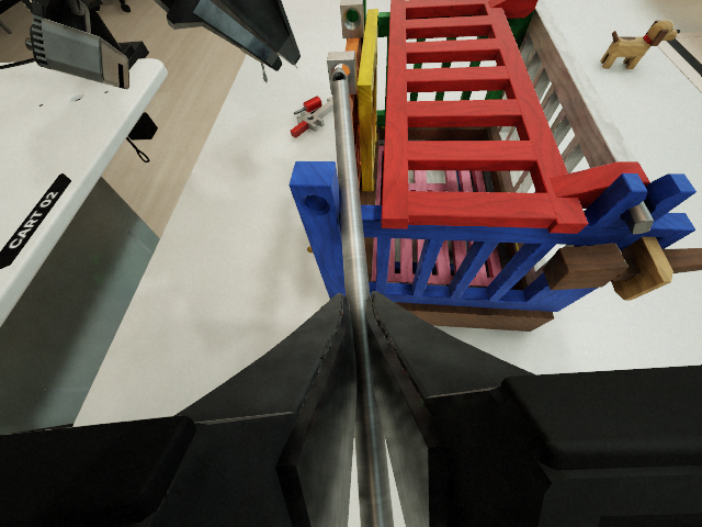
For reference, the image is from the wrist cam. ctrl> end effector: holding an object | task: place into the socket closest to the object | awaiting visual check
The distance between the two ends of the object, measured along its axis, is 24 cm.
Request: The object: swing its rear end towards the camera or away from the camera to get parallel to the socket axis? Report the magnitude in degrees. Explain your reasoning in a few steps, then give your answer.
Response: Leading end at x=338, y=71
50 mm back along its center line: x=344, y=143
If it were straight, that would be at x=325, y=135
The difference has a component of 3.3 px away from the camera
At about 2.02 px/mm, that's 3.3 / 2.02 = 1.6 mm
Its rear end leans asin(1.6 / 50) = 2° that way, so its leading end points towards the camera
Answer: 2° towards
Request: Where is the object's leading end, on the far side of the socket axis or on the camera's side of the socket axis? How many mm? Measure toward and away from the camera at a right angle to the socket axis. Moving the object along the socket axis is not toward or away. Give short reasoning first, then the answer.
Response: Leading end at x=338, y=71, socket at x=341, y=74
Gap along the axis ≈ 4.0 mm
Pushed straight in, it lands at x=339, y=67
Its miss has a component of 6.2 px towards the camera
Scale that way ≈ 2.07 px/mm
Offset = 6.2 / 2.07 = 3.0 mm
Answer: 3.0 mm to the camera's side
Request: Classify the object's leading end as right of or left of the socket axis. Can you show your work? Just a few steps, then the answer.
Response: Leading end at x=338, y=71, socket at x=341, y=74
Gap along the axis ≈ 4.0 mm
Pushed straight in, it lands at x=339, y=67
Its miss has a component of 3.3 px left
Scale that way ≈ 1.97 px/mm
Offset = 3.3 / 1.97 = 1.7 mm
Answer: left
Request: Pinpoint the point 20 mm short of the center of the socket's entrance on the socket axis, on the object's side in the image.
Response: x=337, y=96
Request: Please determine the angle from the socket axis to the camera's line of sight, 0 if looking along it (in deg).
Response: 28
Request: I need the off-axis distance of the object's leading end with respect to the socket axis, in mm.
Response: 3.4
